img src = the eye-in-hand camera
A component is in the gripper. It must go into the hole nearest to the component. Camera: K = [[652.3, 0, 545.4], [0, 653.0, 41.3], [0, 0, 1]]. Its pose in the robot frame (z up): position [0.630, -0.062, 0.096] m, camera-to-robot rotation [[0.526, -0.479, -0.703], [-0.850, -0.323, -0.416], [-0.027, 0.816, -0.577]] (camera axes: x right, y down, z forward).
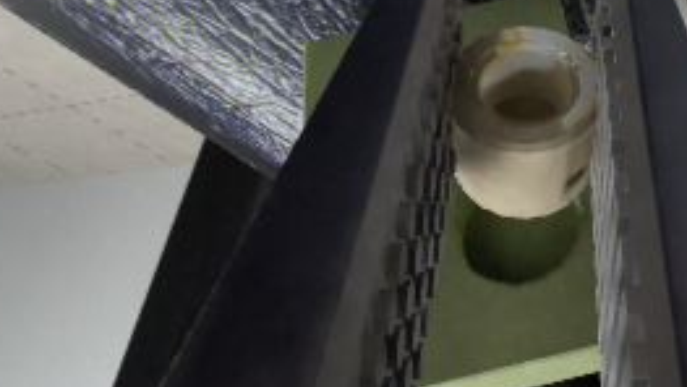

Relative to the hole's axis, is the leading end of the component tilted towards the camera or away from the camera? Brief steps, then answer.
Leading end at (523, 157)
10 mm back along its center line: (524, 113)
If it were straight, that would be at (513, 122)
The difference has a component of 5.3 px away from the camera
At about 7.01 px/mm, that's 5.3 / 7.01 = 0.8 mm
Its tail end leans asin(0.8 / 10) = 5° that way, so its leading end points towards the camera
Answer: Towards
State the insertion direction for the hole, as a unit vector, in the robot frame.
[-0.80, -0.61, 0.00]
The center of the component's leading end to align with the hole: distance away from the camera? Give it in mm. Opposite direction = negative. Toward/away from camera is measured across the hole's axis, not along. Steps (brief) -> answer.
Leading end at (523, 157), hole at (516, 216)
Gap along the axis ≈ 29.6 mm
Pushed straight in, it lands at (544, 231)
Its miss has a component of 23.4 px towards the camera
Scale that way ≈ 5.52 px/mm
Offset = 23.4 / 5.52 = 4.2 mm
Answer: 4.2
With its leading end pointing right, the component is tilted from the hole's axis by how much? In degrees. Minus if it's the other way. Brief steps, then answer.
Leading end at (523, 157)
10 mm back along its center line: (524, 113)
If it were straight, that would be at (513, 122)
The difference has a component of 13.0 px right
At about 8.05 px/mm, that's 13.0 / 8.05 = 1.6 mm
Its tail end leans asin(1.6 / 10) = 9° that way, so its leading end points left
Answer: -9
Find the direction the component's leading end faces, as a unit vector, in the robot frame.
[-0.86, -0.50, 0.13]
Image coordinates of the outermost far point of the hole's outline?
(498, 159)
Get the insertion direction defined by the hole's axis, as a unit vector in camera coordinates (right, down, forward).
[0.10, 0.58, 0.81]
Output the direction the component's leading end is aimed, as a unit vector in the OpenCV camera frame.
[-0.03, 0.68, 0.74]
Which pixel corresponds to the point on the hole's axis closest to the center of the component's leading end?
(488, 140)
